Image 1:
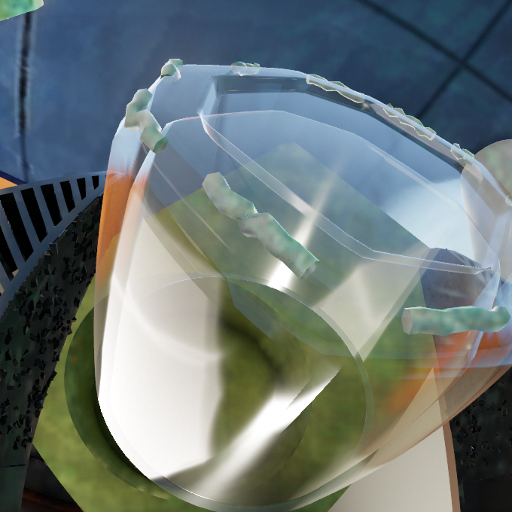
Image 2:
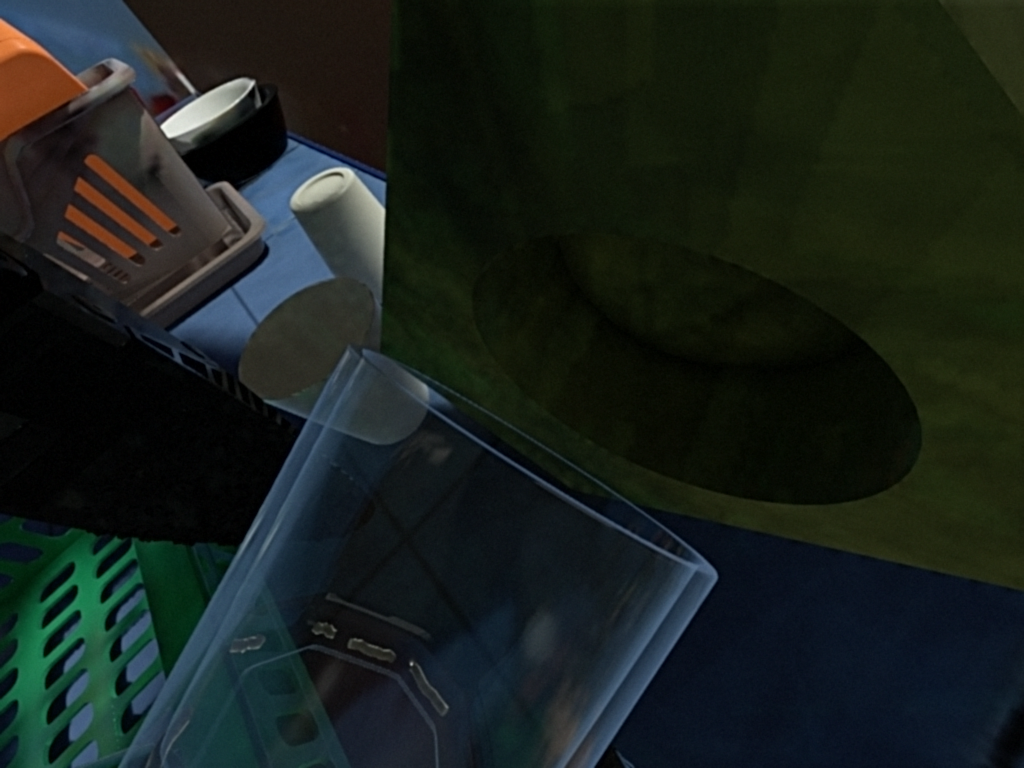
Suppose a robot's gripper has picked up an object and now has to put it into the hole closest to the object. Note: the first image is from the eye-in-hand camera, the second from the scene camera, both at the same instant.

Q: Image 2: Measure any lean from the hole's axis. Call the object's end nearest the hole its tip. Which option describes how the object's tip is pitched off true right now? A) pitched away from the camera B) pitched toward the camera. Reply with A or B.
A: B
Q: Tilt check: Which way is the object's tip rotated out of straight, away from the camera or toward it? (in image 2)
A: The tip is rotated 16° toward the camera.
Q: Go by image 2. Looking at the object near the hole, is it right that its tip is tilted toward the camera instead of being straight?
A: Yes
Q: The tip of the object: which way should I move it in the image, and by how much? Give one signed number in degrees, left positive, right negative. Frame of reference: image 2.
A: 2°
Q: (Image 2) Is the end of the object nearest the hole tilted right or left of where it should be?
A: right
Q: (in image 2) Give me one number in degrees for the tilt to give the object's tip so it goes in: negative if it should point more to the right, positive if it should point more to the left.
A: +2°
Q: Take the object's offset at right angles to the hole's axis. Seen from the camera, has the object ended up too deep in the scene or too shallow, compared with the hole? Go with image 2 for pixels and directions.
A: Too deep
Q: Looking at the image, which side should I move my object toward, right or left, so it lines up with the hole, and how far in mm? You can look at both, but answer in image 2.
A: Right, 14 mm
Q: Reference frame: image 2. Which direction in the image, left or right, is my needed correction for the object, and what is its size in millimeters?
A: Right, 14 mm
